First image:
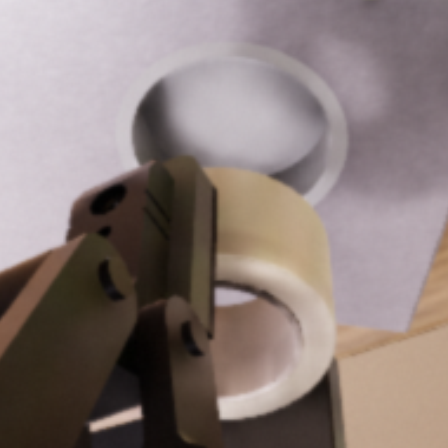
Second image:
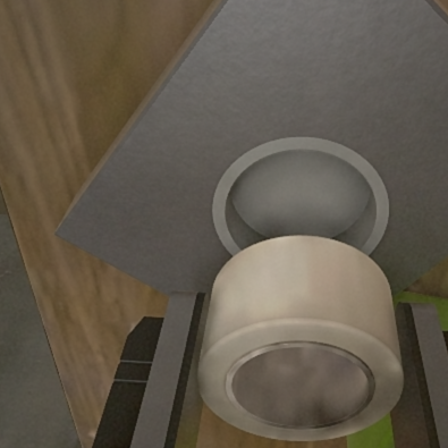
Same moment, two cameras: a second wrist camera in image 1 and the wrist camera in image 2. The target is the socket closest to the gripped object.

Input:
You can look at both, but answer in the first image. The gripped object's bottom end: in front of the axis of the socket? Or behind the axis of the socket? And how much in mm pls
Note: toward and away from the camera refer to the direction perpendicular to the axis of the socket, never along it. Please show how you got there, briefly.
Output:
The first image: leading end at [218, 253], socket at [231, 141]
The second image: leading end at [301, 301], socket at [300, 216]
Let g be the gap along the axis, d the offset away from the first image's camera, and s the offset to the right in the first image
s ≈ -0.4 mm
In the first image it looks 20.2 mm out along the axis: 0.59 g + 0.81 d = 20.2
In the second image it looks 18.9 mm out along the axis: 0.58 g - 0.5 d + 0.64 s = 18.9
Solving: g = 33.5 mm, d = 0.5 mm
So: Behind, 0.5 mm
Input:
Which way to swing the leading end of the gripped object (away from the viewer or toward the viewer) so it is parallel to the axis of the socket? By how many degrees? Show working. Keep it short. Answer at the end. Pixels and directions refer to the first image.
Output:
If it were straight, the gripped object would be seen about 42° from end-on
It's seen about 42° from end-on
Its back end leans 42 - 42 = 0°
So: 0 deg
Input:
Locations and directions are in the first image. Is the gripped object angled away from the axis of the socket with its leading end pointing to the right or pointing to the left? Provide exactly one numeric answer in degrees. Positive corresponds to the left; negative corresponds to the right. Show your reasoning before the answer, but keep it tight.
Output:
Leading end at [218, 253]
20 mm back along its center line: [216, 332]
If it were straight, that would be at [211, 333]
The difference has a component of 5.9 px to the right
At about 6.0 px/mm, that's 5.9 / 6.0 = 1.0 mm
Its back end leans asin(1.0 / 20) = 3° that way, so its leading end points to the left
So: 3
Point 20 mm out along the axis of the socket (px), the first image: [225, 204]
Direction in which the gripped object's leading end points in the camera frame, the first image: [0.05, -0.61, 0.79]
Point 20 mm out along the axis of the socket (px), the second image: [301, 264]
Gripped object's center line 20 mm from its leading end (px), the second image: [300, 376]
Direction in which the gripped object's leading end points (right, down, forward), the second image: [0.01, -0.67, 0.74]
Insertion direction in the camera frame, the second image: [-0.01, -0.64, 0.77]
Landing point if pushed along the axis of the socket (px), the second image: [300, 214]
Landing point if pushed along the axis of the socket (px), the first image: [229, 143]
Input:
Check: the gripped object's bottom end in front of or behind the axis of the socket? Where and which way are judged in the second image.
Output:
In front
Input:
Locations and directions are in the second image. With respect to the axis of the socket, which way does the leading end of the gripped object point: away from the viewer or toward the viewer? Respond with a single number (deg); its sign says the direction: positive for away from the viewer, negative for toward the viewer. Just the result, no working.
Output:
-3
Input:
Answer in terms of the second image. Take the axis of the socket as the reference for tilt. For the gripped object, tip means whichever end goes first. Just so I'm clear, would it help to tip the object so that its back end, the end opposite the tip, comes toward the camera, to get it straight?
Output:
Yes
